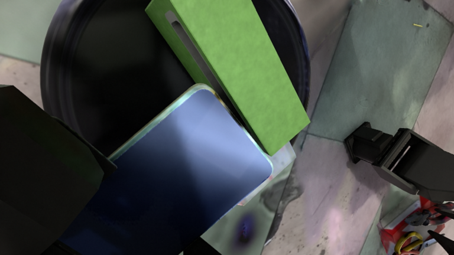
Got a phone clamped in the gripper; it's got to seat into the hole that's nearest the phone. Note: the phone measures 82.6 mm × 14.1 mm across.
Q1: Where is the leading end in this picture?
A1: (242,126)
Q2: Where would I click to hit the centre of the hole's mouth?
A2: (214,83)
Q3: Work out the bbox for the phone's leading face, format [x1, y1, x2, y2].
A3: [205, 81, 276, 167]
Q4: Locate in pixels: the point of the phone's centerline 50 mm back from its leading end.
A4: (185,175)
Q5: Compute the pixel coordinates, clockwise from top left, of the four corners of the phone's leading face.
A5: (205,81), (209,84), (276,167), (268,159)
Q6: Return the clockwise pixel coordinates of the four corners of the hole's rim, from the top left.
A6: (170,23), (177,19), (252,135), (240,128)
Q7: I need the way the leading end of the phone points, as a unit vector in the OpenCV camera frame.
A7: [0.76, -0.65, 0.01]
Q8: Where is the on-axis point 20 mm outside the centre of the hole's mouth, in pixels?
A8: (190,102)
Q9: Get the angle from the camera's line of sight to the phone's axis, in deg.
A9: 86.3°
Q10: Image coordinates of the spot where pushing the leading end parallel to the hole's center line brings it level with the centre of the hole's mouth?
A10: (246,123)
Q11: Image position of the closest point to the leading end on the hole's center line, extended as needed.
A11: (210,86)
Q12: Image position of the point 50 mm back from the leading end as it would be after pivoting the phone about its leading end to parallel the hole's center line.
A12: (183,176)
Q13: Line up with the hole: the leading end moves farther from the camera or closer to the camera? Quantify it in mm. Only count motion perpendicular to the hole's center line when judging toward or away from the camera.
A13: Can't tell exactly from this view: probably between 8.0 mm closer and 3.0 mm farther. A closer look or another angle would help.
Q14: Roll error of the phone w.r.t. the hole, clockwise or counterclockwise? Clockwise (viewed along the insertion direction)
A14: counterclockwise
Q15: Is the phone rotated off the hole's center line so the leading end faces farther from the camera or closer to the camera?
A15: closer
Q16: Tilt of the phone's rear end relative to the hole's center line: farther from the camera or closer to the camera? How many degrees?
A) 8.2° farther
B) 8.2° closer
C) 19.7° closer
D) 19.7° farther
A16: A
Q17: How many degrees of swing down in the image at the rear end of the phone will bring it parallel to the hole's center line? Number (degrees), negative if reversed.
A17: -1.2
